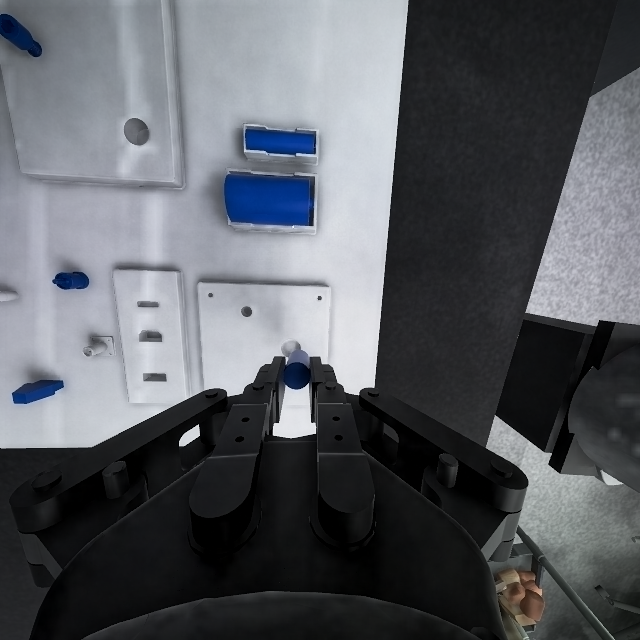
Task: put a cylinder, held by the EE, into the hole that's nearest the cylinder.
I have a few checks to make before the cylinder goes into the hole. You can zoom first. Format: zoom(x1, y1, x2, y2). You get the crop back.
zoom(250, 320, 360, 430)
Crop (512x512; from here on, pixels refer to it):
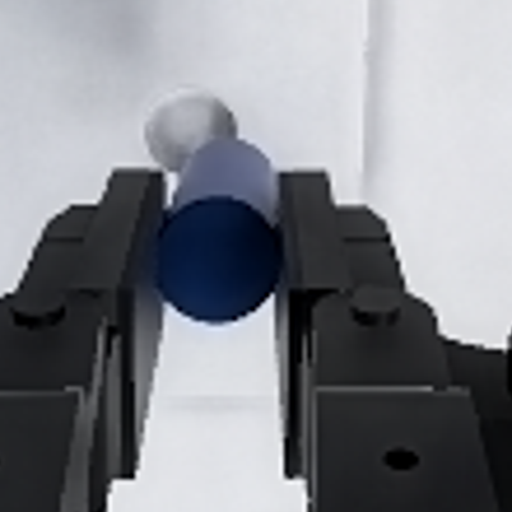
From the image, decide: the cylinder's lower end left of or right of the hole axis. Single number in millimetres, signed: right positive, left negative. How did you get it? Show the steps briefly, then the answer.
Leading end at (228, 185), hole at (190, 133)
Gap along the axis ≈ 27.5 mm
Pushed straight in, it lands at (231, 133)
Its miss has a component of 40.2 px right
Scale that way ≈ 5.29 px/mm
Offset = 40.2 / 5.29 = 7.6 mm
=> 7.6
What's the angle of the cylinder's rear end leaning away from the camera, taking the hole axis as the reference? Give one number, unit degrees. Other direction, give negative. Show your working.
Leading end at (228, 185)
30 mm back along its center line: (222, 226)
If it were straight, that would be at (224, 262)
The difference has a component of 34.0 px toward the camera
At about 6.67 px/mm, that's 34.0 / 6.67 = 5.1 mm
Its rear end leans asin(5.1 / 30) = 10° that way, so its leading end points away from the camera
=> -10
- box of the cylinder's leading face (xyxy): [180, 137, 276, 233]
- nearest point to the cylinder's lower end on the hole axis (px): (182, 185)
